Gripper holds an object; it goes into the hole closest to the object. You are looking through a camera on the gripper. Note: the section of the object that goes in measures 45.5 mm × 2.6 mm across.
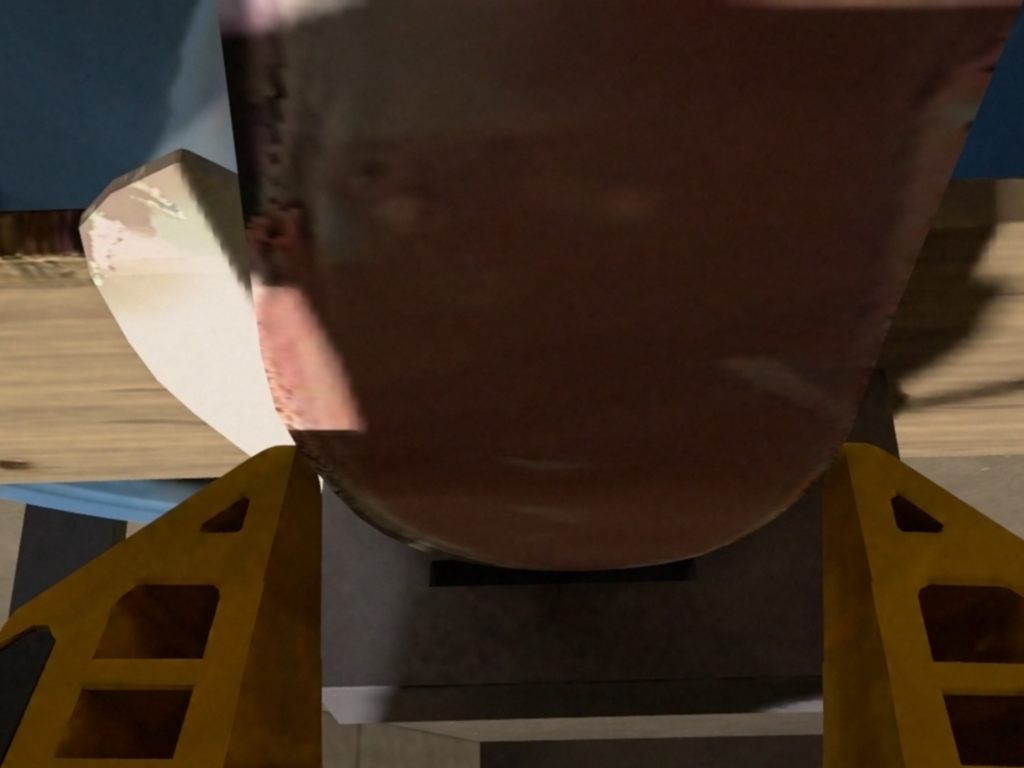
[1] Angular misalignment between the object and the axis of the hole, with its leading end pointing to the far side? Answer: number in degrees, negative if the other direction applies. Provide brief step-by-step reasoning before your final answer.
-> Leading end at x=560, y=563
50 mm back along its center line: x=566, y=510
If it were straight, that would be at x=571, y=459
The difference has a component of 49.4 px to the near side
At about 6.84 px/mm, that's 49.4 / 6.84 = 7.2 mm
Its tail end leans asin(7.2 / 50) = 8° that way, so its leading end points to the far side
Answer: 8
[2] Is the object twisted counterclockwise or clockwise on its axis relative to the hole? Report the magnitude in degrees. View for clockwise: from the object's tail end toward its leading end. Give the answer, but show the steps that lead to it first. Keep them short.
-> Across its leading end, its midline runs from x=523, y=562 to x=598, y=563
Matched to the hole, that would run from x=523, y=564 to x=597, y=562
So it's rolled about 2° clockwise
Answer: clockwise, 2 deg
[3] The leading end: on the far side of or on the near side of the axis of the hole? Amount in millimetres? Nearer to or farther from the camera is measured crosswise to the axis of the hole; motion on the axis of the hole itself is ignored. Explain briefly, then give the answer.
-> Leading end at x=560, y=563, hole at x=562, y=570
Gap along the axis ≈ 2.5 mm
Pushed straight in, it lands at x=560, y=567
Its miss has a component of 2.8 px to the far side
Scale that way ≈ 5.45 px/mm
Offset = 2.8 / 5.45 = 0.5 mm
Answer: far side, 0.5 mm
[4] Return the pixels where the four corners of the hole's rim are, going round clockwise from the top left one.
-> x=429, y=560, x=694, y=554, x=697, y=580, x=429, y=586
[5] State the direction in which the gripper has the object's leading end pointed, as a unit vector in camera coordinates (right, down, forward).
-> [0.02, 0.29, 0.96]
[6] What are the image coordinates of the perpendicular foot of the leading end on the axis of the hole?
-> x=563, y=566
